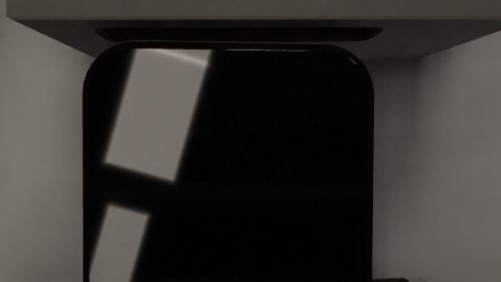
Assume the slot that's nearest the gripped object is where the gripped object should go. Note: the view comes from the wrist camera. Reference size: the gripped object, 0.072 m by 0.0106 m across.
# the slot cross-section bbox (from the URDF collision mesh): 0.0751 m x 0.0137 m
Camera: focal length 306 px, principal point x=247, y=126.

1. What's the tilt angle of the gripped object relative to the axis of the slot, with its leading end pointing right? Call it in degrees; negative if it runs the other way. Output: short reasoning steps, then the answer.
Leading end at x=231, y=44
50 mm back along its center line: x=230, y=239
If it were straight, that would be at x=234, y=239
The difference has a component of 4.1 px left
At about 3.88 px/mm, that's 4.1 / 3.88 = 1.1 mm
Its rear end leans asin(1.1 / 50) = 1° that way, so its leading end points right
Answer: 1

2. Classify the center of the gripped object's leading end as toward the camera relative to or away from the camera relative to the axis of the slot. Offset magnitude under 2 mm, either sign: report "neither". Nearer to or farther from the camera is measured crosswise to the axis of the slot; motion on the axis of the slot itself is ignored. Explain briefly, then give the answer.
Leading end at x=231, y=44, slot at x=241, y=35
Gap along the axis ≈ 3.6 mm
Pushed straight in, it lands at x=231, y=30
Its miss has a component of 5.3 px toward the camera
Scale that way ≈ 1.11 px/mm
Offset = 5.3 / 1.11 = 4.8 mm
Answer: Toward
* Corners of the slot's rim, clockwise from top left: x=88, y=27, x=389, y=27, x=366, y=41, x=110, y=42
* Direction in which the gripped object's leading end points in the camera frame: [0.00, -1.00, -0.01]
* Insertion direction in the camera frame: [-0.02, -1.00, -0.01]
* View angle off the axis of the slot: 74°
